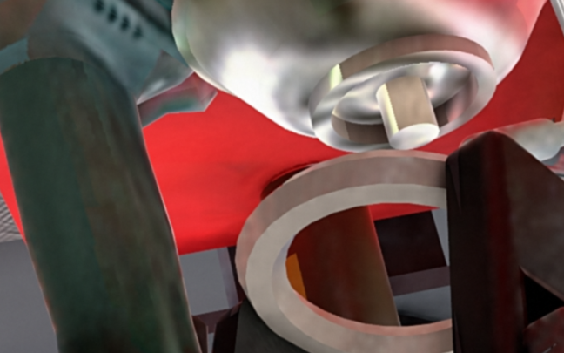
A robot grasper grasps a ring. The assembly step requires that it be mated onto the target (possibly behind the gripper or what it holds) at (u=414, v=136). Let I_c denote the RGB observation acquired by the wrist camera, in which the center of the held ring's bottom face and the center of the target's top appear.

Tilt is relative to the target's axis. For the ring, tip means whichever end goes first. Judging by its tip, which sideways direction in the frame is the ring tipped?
Right

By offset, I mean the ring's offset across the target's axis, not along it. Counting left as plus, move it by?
-7.0 mm

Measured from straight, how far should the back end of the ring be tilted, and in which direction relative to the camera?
21.4°, away from the camera

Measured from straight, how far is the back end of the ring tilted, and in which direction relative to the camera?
21.4°, toward the camera

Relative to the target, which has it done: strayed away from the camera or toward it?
toward
